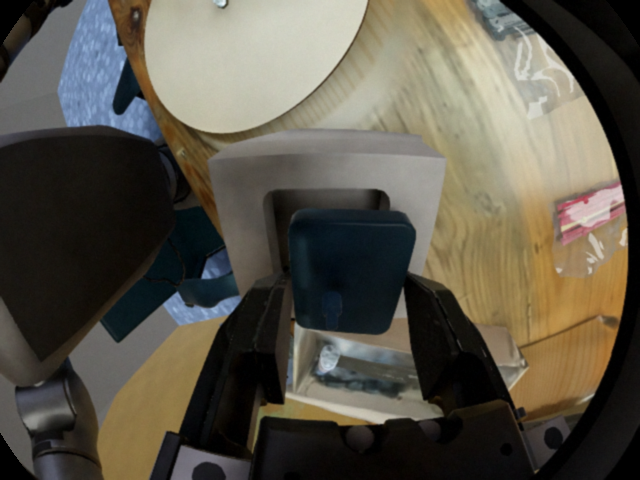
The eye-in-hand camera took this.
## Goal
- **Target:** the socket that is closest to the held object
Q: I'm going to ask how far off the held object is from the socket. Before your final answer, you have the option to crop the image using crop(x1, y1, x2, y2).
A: crop(130, 90, 460, 420)
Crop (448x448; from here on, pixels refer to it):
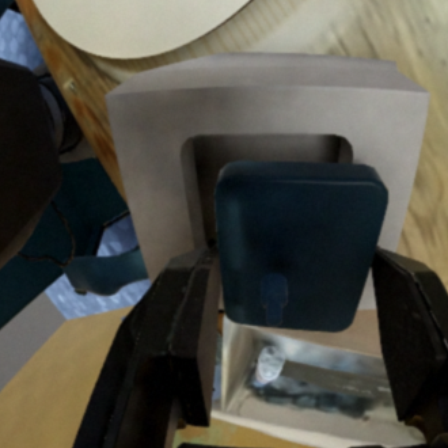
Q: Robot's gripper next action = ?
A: Tilt the held object's rear end 3° farther from the camera, pivoting on its leading end. Shift the held object 8.9 mm left and 3.4 mm closer to the camera. Then slide it straight in.
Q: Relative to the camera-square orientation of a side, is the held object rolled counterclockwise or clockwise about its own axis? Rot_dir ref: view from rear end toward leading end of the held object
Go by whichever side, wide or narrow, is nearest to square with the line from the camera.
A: clockwise
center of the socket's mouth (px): (267, 226)
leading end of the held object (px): (295, 248)
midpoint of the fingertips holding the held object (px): (295, 252)
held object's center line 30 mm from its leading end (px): (301, 321)
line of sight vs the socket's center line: 37°
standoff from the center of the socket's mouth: 7.9 mm
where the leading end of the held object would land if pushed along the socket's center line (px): (294, 232)
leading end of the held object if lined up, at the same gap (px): (267, 241)
